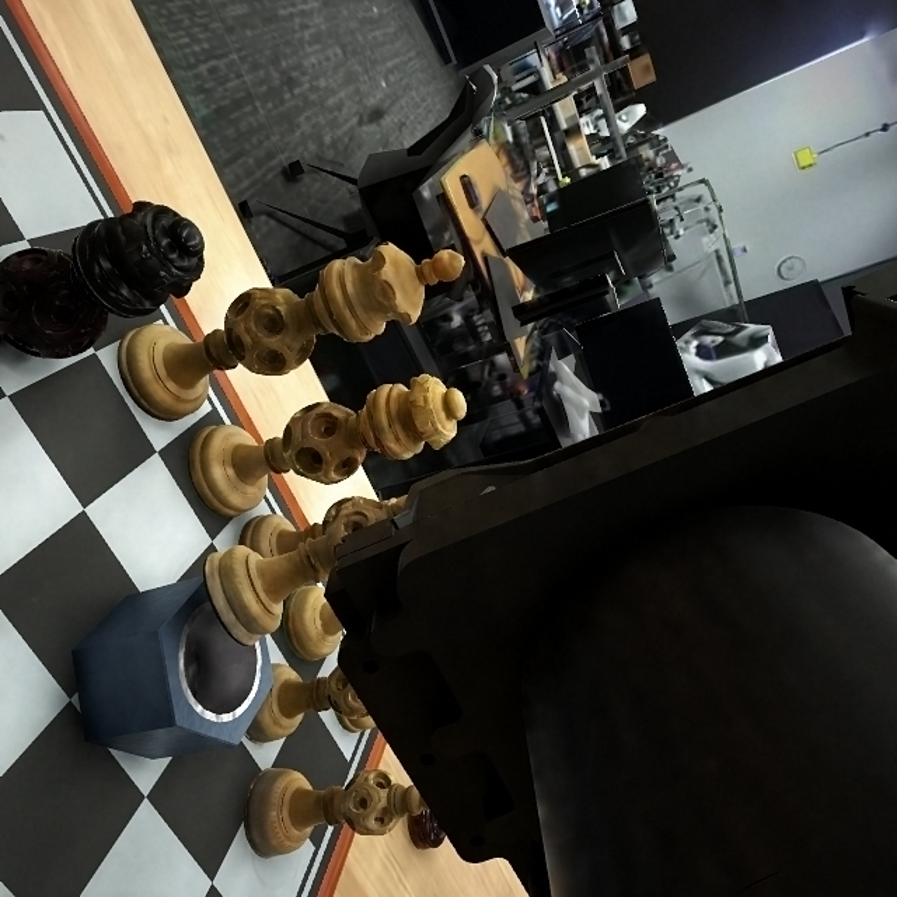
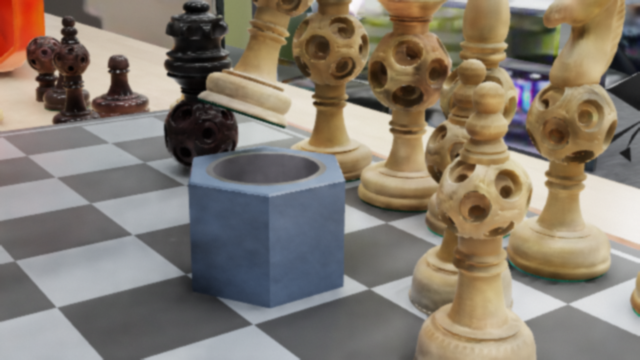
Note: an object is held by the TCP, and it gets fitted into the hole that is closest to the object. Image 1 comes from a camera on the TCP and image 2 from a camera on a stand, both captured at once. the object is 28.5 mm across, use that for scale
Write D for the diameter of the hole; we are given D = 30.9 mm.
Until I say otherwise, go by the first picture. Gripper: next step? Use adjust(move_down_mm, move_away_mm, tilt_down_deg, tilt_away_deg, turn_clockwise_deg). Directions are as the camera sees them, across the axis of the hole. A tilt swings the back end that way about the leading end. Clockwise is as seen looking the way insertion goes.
adjust(15.8, 7.5, 13, -19, 0)
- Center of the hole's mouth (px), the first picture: (222, 658)
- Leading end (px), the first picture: (229, 600)
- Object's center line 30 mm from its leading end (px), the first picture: (325, 553)
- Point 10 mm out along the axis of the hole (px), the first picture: (249, 653)
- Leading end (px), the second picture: (241, 114)
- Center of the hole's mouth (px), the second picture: (266, 167)
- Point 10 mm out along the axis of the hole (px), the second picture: (265, 134)
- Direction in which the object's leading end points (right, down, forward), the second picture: [-0.31, 0.95, 0.04]
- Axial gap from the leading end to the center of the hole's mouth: 12.2 mm
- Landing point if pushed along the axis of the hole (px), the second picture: (242, 153)
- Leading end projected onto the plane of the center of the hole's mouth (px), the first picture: (196, 608)
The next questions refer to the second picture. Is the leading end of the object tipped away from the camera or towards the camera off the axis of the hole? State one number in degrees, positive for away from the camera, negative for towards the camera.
-13
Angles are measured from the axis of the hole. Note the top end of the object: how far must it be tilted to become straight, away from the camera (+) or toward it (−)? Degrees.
-13°
